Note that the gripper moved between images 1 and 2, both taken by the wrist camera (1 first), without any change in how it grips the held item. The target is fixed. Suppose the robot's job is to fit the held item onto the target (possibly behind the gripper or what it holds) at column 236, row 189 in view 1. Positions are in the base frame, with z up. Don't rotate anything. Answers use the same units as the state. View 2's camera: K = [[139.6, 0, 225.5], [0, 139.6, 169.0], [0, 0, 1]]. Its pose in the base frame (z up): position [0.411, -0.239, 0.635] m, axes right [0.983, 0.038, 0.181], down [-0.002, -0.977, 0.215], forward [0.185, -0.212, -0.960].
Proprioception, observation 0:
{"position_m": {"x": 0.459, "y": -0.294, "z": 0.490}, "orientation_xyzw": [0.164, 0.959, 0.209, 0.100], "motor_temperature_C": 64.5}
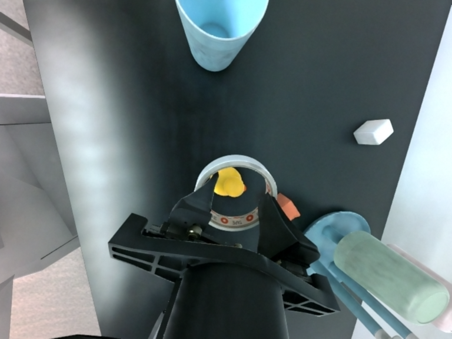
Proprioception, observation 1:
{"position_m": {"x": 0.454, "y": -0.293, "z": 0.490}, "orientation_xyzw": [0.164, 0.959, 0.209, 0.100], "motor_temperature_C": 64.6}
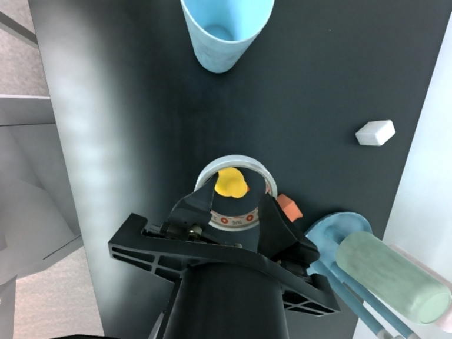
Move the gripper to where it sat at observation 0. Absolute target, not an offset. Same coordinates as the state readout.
{"x": 0.459, "y": -0.294, "z": 0.490}
